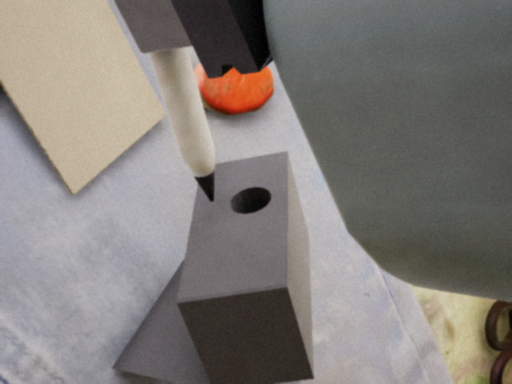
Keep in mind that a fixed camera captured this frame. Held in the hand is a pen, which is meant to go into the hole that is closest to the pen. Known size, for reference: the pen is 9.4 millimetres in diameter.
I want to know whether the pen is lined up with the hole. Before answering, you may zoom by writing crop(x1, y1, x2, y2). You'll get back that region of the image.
crop(110, 90, 290, 270)
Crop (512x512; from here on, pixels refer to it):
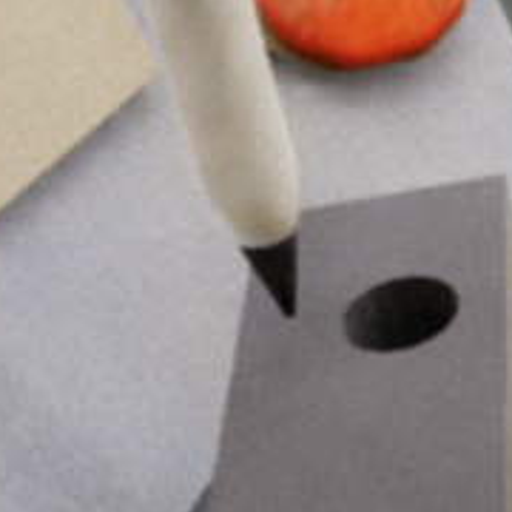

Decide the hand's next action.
Tilt the pen's rear end 2° to the left and 3° away from the viewer, pivoting on its leading end. Move the pen 10.9 mm to the right. Then guide it straight in.

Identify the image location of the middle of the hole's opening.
[399, 313]

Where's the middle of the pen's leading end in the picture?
[291, 319]

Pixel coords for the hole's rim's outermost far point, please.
[388, 280]

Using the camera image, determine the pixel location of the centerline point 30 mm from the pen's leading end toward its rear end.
[219, 75]

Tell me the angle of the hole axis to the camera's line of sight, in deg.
55°

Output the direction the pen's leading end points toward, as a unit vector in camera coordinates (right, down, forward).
[0.19, 0.77, 0.61]

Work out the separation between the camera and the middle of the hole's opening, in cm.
21.1 cm

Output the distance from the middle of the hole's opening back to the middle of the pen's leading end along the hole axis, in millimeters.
3.9 mm

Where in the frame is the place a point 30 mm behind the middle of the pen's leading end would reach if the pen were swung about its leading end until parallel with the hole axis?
[206, 71]

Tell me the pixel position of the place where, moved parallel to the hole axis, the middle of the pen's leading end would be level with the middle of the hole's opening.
[301, 348]
